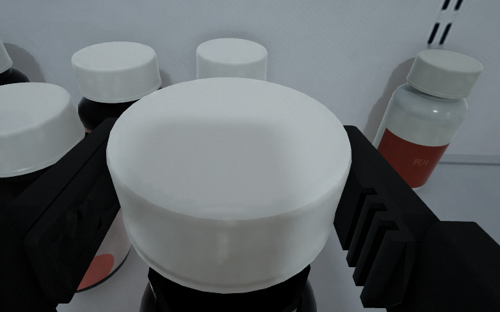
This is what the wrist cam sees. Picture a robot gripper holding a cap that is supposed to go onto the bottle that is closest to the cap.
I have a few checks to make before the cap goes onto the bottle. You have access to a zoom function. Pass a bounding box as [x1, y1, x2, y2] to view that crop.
[60, 2, 370, 312]
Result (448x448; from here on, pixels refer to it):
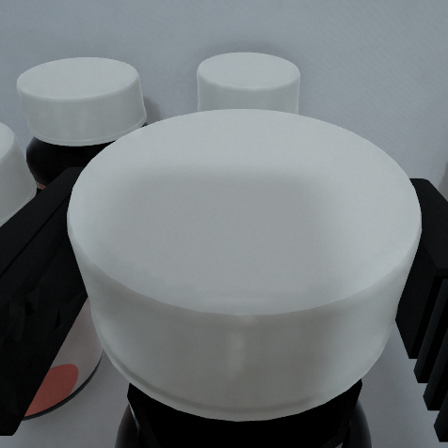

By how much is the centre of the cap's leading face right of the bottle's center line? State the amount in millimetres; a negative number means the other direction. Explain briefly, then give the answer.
Lower end at [247, 276], bottle at [245, 362]
Gap along the axis ≈ 18.0 mm
Pushed straight on, it lands at [246, 341]
Its miss has a component of 0.6 px right
Scale that way ≈ 5.34 px/mm
Offset = 0.6 / 5.34 = 0.1 mm
=> 0.1

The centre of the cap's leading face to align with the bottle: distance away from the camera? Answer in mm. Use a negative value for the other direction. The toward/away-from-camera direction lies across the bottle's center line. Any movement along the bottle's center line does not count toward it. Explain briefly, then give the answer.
Lower end at [247, 276], bottle at [245, 362]
Gap along the axis ≈ 18.0 mm
Pushed straight on, it lands at [246, 341]
Its miss has a component of 21.5 px away from the camera
Scale that way ≈ 4.63 px/mm
Offset = 21.5 / 4.63 = 4.6 mm
=> -4.6
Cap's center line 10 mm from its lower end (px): [248, 230]
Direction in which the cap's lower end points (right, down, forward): [-0.05, 0.77, 0.64]
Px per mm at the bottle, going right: 5.5
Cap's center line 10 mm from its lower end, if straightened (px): [248, 230]
